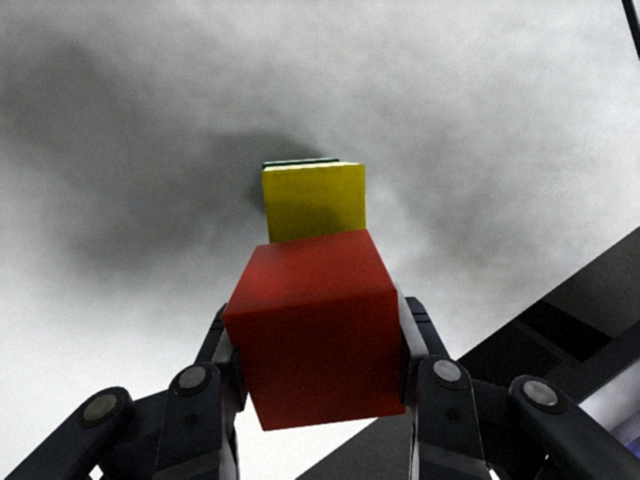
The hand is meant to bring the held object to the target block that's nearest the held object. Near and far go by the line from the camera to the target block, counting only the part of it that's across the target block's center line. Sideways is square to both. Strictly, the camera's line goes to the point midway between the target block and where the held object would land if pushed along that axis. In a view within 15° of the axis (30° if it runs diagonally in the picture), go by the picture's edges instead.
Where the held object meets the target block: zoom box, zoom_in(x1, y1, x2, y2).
zoom_in(160, 120, 460, 420)
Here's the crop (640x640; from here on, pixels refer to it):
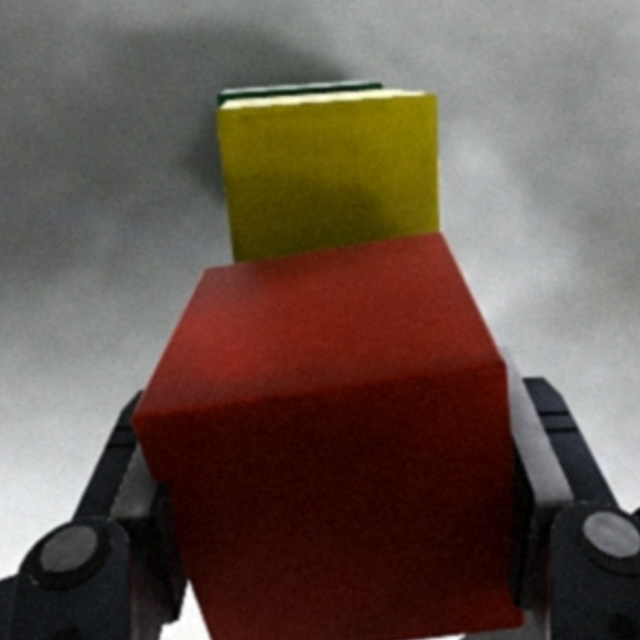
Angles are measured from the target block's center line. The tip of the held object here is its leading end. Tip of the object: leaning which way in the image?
Right
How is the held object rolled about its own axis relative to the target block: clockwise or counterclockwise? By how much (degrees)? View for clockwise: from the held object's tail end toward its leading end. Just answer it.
6 degrees counterclockwise
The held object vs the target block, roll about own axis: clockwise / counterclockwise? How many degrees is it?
6 degrees counterclockwise
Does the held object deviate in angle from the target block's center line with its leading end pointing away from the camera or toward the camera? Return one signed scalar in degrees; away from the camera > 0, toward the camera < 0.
-3
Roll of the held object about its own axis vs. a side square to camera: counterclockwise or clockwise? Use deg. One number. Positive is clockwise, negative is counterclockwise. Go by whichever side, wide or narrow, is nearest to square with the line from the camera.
-8
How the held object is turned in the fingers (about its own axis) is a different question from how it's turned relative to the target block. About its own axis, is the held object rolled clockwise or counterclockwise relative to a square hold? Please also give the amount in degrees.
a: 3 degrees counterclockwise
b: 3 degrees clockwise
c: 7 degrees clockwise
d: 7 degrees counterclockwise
d
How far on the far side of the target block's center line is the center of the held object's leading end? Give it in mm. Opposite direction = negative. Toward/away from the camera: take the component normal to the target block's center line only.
25.4
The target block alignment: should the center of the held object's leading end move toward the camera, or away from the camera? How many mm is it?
25.4 mm toward
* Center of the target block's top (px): [336, 211]
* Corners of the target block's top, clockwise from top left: [213, 108], [439, 92], [442, 300], [239, 322]
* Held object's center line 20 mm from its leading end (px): [342, 408]
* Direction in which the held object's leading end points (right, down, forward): [-0.01, -0.38, 0.92]
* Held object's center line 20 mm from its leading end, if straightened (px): [355, 398]
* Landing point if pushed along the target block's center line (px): [331, 323]
